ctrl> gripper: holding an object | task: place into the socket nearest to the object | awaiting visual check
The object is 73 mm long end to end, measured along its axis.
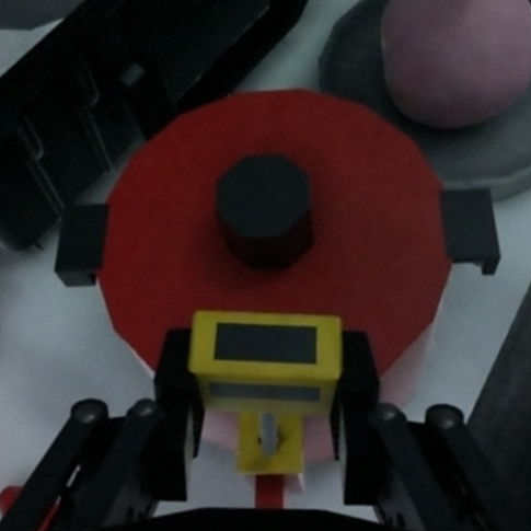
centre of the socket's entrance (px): (269, 438)
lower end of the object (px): (269, 455)
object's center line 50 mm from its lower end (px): (267, 386)
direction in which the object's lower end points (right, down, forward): [0.04, 0.57, 0.82]
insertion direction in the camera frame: [0.12, 0.50, 0.86]
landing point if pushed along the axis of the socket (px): (270, 456)
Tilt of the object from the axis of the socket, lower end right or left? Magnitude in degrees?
left, 5 degrees
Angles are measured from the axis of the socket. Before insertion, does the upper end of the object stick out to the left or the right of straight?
right
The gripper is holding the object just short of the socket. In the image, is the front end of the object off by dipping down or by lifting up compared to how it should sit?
down
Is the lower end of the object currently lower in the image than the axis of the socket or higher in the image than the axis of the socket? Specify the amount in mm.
lower, 4.8 mm
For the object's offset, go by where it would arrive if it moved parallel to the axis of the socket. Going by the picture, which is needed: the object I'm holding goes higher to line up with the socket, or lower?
higher
